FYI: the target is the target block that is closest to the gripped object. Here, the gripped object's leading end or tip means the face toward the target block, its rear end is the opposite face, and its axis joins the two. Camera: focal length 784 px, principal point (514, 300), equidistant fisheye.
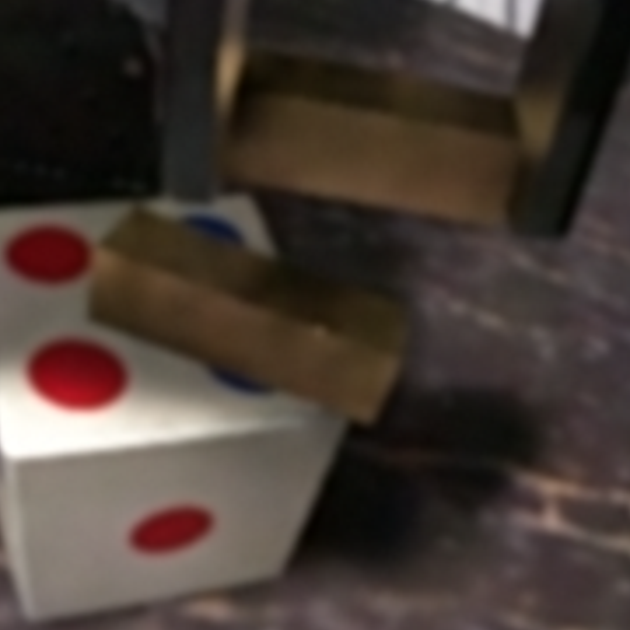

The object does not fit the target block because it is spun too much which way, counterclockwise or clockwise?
counterclockwise
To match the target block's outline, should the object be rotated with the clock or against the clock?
with
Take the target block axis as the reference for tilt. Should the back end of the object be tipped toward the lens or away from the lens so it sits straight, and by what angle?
Away from the lens, 5°
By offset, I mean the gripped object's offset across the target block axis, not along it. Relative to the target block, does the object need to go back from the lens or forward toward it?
Forward toward the lens, 12.5 mm.
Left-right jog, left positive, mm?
10.0 mm
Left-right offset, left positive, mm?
-10.0 mm
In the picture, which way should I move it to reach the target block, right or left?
left
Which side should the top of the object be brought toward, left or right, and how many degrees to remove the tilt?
Right, 10°
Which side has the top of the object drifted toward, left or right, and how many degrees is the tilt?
Left, 10°
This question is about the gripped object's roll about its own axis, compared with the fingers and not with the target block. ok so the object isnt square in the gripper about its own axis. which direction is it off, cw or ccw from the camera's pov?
cw
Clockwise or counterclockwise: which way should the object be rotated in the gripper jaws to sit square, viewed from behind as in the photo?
Counterclockwise
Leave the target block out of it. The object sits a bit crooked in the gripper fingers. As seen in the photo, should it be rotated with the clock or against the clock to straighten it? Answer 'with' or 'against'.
against
